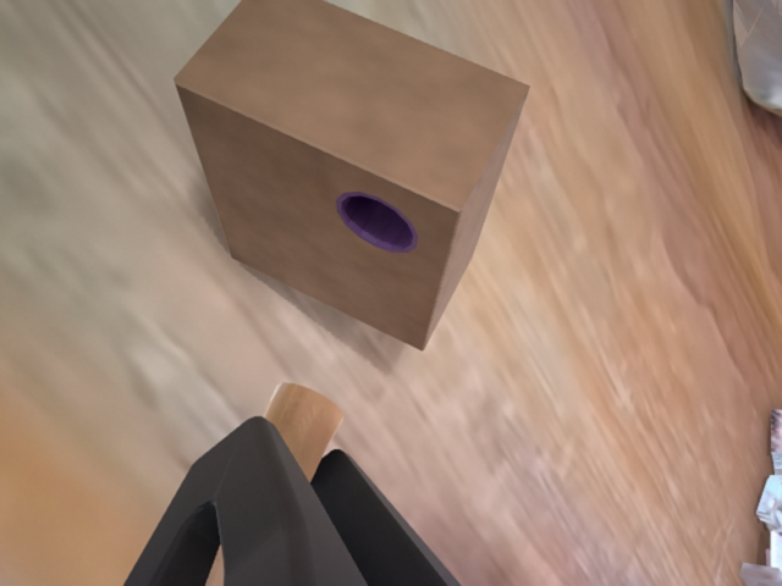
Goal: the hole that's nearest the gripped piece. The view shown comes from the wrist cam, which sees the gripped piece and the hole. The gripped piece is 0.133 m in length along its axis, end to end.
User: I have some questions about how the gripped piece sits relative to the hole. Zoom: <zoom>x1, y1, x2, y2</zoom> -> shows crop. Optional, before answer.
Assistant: <zoom>200, 160, 580, 540</zoom>
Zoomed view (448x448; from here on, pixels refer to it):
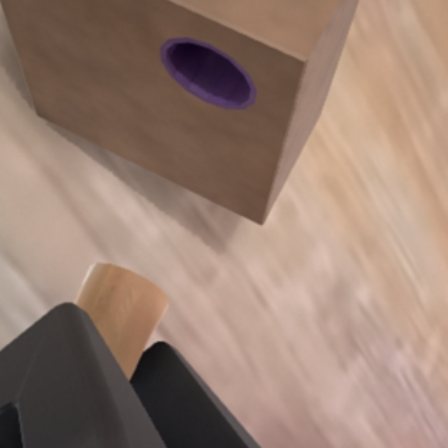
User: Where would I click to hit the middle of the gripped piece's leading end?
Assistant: (129, 285)
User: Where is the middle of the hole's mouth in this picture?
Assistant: (207, 75)
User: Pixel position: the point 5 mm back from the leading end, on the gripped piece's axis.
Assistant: (113, 318)
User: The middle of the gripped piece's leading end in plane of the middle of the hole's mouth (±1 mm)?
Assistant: No
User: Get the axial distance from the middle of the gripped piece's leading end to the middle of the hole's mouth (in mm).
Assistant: 34.3
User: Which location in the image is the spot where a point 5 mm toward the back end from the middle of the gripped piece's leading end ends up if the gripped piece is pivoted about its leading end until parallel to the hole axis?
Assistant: (110, 317)
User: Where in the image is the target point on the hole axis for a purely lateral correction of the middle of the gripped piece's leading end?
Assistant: (91, 264)
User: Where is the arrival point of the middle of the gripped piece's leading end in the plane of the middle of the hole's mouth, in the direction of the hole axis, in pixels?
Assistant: (241, 93)
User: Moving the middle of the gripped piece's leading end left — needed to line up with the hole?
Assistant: Yes
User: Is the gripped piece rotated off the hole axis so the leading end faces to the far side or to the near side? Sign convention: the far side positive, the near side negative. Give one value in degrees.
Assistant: 5
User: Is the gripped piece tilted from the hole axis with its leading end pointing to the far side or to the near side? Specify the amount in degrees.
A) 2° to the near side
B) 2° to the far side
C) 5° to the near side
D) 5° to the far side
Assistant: D
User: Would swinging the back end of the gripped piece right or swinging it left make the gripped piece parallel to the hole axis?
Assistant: Left
